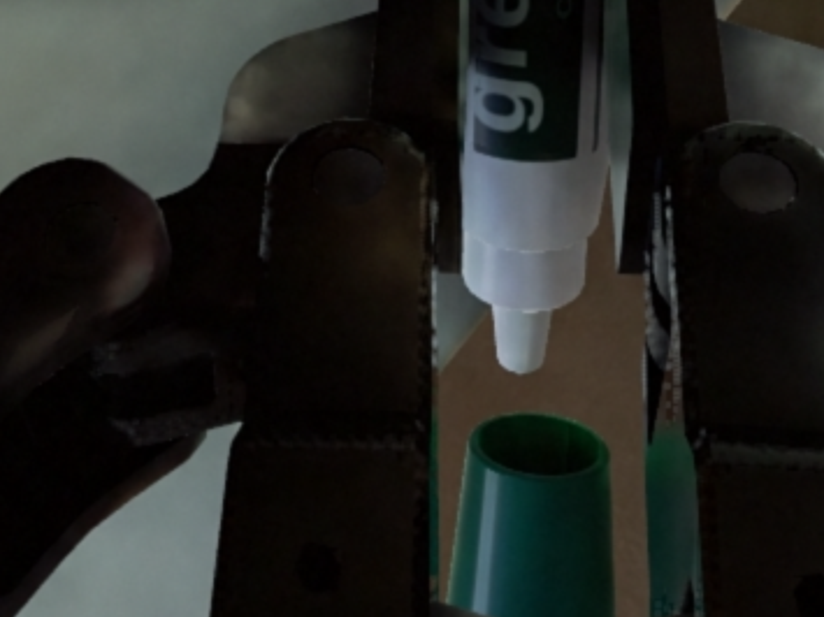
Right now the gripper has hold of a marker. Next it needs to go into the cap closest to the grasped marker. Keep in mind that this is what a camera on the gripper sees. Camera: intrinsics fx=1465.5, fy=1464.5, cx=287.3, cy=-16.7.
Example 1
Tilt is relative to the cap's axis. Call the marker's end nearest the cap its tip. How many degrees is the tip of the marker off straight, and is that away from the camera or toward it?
11°, away from the camera
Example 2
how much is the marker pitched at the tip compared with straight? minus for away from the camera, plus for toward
-11°
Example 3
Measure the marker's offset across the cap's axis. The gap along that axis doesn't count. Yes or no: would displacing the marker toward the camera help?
Yes
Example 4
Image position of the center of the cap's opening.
(538, 444)
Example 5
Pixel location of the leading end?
(519, 374)
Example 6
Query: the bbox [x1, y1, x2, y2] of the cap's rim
[477, 415, 600, 475]
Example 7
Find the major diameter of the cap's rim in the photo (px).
124
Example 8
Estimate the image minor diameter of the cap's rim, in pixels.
59
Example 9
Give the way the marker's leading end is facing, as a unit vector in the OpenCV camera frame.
[0.03, 0.93, 0.36]
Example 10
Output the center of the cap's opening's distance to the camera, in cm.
16.8 cm
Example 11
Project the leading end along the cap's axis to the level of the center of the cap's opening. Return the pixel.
(517, 420)
